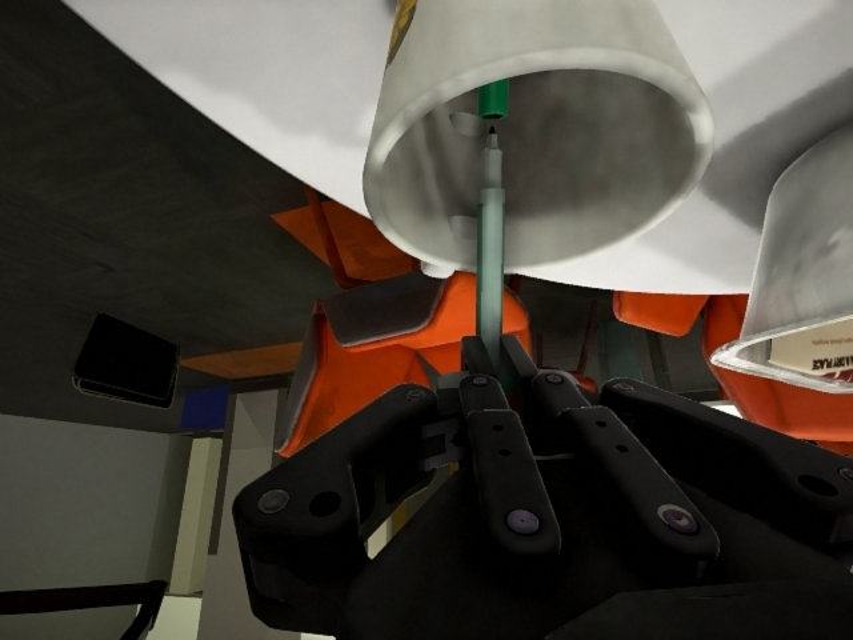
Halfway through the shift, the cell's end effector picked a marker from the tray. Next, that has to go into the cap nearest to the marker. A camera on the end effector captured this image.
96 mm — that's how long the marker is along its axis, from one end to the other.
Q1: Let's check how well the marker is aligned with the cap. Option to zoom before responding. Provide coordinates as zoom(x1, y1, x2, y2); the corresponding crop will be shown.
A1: zoom(400, 80, 540, 220)
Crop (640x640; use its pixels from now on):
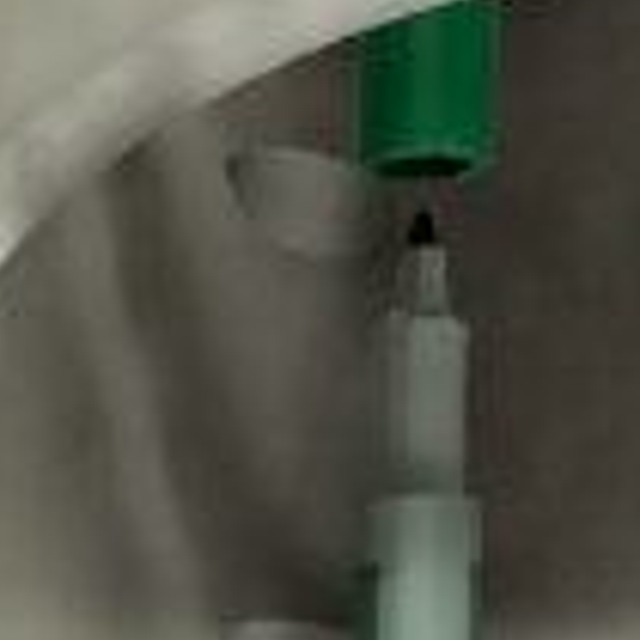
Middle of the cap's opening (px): (424, 167)
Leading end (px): (422, 209)
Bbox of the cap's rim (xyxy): [377, 155, 473, 178]
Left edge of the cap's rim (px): (376, 169)
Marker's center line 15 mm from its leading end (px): (419, 414)
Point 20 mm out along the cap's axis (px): (418, 444)
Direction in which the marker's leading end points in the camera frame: [-0.01, -0.98, -0.20]
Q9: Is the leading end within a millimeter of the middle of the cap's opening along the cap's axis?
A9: No
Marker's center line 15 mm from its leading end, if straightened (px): (417, 414)
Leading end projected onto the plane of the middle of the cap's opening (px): (423, 172)
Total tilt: 0°
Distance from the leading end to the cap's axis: 1.7 mm
